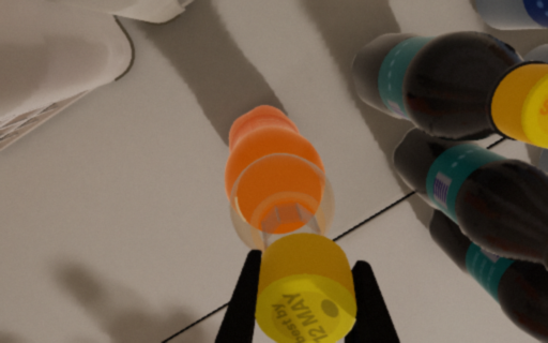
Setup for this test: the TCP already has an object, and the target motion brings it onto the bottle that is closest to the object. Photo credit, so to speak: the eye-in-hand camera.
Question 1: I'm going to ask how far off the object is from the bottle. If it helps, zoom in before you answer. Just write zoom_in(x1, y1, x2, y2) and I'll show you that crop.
zoom_in(170, 113, 400, 343)
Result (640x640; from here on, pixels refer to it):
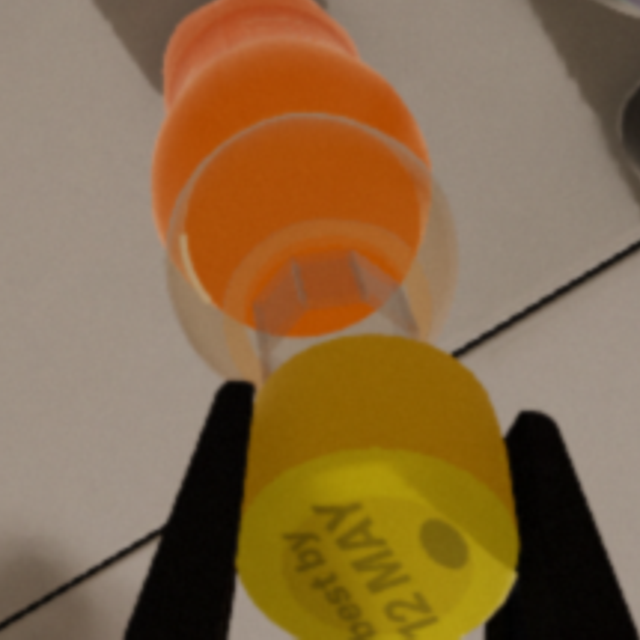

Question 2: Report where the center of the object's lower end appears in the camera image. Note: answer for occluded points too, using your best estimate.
(372, 436)

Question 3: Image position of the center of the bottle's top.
(342, 370)

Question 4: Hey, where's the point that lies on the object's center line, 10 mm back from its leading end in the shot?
(374, 501)

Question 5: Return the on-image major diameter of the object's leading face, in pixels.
250

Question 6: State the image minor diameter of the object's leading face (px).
194

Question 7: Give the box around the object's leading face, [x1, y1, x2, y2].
[247, 333, 497, 528]

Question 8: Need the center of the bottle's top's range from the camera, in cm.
15.2 cm

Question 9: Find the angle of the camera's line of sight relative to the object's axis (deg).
41

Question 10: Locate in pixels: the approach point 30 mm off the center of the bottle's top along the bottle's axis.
(380, 504)

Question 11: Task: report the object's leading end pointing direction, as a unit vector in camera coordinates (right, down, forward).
[0.04, -0.45, 0.89]

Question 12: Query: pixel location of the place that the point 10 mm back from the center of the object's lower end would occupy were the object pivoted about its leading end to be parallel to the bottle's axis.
(387, 489)

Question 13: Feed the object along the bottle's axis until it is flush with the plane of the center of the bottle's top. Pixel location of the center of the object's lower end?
(341, 332)

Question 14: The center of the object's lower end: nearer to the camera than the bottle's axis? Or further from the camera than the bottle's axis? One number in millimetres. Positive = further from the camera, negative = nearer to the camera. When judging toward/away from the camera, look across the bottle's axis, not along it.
-5.4

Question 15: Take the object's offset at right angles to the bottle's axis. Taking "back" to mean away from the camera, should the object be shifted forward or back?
back

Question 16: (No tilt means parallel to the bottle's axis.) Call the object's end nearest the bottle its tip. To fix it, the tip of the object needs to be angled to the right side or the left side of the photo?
It needs to be angled to the left side.

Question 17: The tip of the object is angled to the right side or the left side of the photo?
It is angled to the right side.

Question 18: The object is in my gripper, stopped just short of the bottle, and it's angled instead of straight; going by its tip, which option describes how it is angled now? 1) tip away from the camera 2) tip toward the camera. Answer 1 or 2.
2
